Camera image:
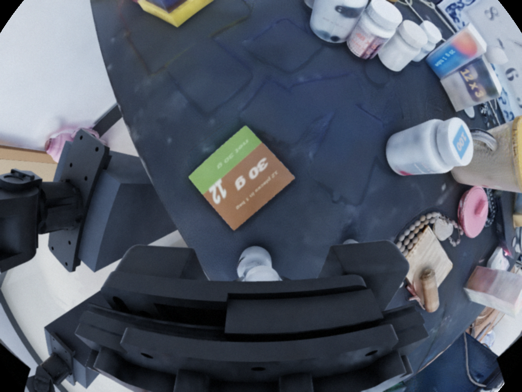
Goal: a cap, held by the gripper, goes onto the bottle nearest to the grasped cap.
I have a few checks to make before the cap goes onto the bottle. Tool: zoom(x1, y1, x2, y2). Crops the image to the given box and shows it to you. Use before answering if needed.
zoom(220, 220, 320, 320)
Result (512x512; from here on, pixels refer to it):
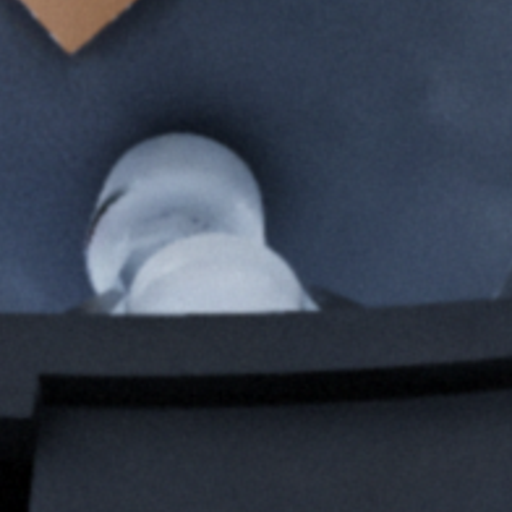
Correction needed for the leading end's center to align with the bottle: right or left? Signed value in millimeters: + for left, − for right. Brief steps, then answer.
Leading end at [215, 310], bottle at [170, 290]
Gap along the axis ≈ 13.3 mm
Pushed straight on, it lands at [215, 276]
Its miss has a component of 44.6 px right
Scale that way ≈ 6.11 px/mm
Offset = 44.6 / 6.11 = 7.3 mm
Final answer: 7.3
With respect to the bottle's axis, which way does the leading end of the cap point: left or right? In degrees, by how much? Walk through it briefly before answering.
Leading end at [215, 310]
10 mm back along its center line: [215, 340]
If it were straight, that would be at [215, 339]
The difference has a component of 0.6 px right
At about 6.99 px/mm, that's 0.6 / 6.99 = 0.1 mm
Its back end leans asin(0.1 / 10) = 1° that way, so its leading end points left
Final answer: left, 1 degree
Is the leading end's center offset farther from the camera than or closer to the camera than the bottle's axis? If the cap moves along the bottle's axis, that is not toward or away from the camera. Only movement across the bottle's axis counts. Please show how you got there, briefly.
Leading end at [215, 310], bottle at [170, 290]
Gap along the axis ≈ 13.3 mm
Pushed straight on, it lands at [215, 276]
Its miss has a component of 16.5 px closer to the camera
Scale that way ≈ 5.46 px/mm
Offset = 16.5 / 5.46 = 3.0 mm
Final answer: closer
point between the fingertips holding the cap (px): [206, 310]
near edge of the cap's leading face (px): [220, 229]
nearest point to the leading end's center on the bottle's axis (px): [166, 325]
